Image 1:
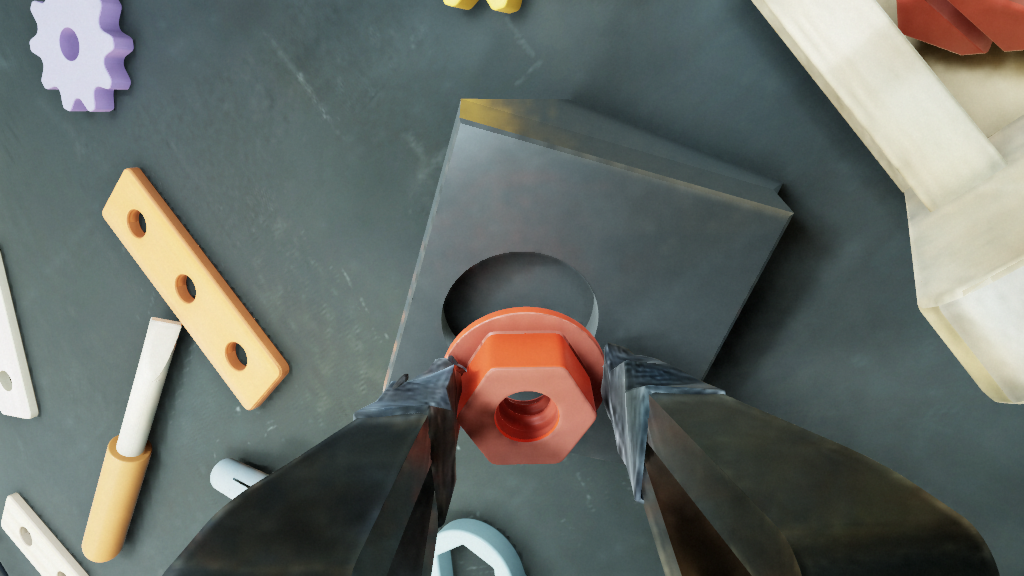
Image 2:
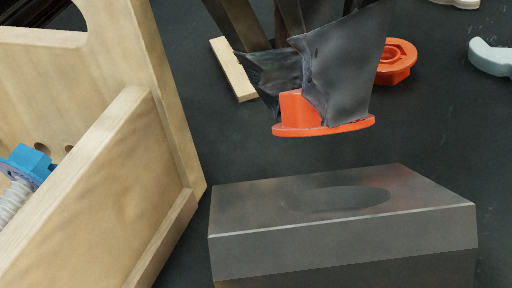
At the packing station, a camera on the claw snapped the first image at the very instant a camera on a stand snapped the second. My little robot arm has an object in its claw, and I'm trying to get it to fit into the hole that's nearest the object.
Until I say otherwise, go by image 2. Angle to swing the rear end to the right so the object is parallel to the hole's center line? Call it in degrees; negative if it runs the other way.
1

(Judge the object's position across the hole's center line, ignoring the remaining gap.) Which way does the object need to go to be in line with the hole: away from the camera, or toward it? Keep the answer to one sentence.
It needs to go away from the camera.

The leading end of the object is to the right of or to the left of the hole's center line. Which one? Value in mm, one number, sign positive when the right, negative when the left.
-2.0

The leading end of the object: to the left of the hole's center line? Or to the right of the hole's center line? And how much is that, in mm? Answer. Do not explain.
left, 2.0 mm

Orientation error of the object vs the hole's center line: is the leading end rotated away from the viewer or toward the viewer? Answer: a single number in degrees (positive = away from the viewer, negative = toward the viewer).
1
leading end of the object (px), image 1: (523, 375)
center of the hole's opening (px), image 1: (520, 321)
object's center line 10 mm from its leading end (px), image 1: (526, 406)
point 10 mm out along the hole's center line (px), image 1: (522, 345)
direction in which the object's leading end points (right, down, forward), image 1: [-0.03, -0.49, 0.87]
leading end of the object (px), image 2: (323, 128)
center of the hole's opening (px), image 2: (336, 198)
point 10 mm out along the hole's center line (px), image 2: (333, 169)
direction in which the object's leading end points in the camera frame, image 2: [0.13, 0.98, 0.14]
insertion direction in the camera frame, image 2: [0.11, 0.98, 0.13]
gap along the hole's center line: 24.5 mm
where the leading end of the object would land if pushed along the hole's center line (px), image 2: (330, 199)
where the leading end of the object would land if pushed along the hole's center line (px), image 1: (518, 312)

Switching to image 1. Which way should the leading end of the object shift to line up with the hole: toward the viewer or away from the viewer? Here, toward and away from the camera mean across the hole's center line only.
away

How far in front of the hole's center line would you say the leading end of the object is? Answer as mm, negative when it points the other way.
2.4

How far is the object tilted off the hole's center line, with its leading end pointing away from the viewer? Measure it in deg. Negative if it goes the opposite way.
1
